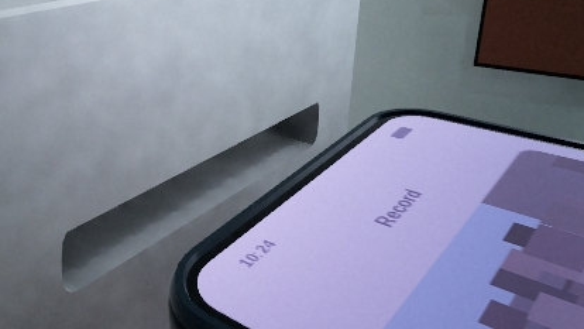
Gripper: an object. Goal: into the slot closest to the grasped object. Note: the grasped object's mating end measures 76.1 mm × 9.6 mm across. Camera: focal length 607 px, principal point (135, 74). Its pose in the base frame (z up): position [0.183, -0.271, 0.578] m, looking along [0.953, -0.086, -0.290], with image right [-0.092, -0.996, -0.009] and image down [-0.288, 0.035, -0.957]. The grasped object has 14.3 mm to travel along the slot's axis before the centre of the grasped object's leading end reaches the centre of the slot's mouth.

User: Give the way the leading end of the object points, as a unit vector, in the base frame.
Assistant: [0.77, 0.64, -0.02]
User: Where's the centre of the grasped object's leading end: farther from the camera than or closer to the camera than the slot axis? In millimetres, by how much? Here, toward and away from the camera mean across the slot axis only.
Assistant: 0.9 mm closer
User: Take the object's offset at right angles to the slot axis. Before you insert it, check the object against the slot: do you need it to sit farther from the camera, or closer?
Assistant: Farther
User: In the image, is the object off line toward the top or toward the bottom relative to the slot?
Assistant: Toward the top
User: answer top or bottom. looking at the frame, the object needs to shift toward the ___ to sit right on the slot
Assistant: bottom
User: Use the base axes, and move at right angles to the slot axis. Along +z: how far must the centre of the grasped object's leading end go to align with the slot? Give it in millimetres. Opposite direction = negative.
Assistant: -2.1
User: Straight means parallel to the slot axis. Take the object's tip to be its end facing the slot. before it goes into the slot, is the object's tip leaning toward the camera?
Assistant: no
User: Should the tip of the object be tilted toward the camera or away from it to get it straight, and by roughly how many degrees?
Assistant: Toward the camera, 2°
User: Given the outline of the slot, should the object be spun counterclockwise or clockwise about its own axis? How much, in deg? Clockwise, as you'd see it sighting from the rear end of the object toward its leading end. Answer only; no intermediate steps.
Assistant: 5° clockwise
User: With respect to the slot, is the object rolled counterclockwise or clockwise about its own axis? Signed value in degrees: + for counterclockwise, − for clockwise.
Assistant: 5
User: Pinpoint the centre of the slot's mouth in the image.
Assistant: (220, 178)
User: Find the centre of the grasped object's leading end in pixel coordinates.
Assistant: (289, 192)
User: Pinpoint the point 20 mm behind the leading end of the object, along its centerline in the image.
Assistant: (408, 234)
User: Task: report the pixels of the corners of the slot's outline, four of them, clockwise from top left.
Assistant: (60, 235), (320, 100), (316, 143), (63, 299)
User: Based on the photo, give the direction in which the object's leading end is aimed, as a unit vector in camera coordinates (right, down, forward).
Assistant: [-0.71, -0.18, 0.68]
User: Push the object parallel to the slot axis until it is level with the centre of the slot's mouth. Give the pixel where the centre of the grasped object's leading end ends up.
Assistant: (221, 167)
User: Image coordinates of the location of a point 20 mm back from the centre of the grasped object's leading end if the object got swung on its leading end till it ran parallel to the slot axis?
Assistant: (409, 234)
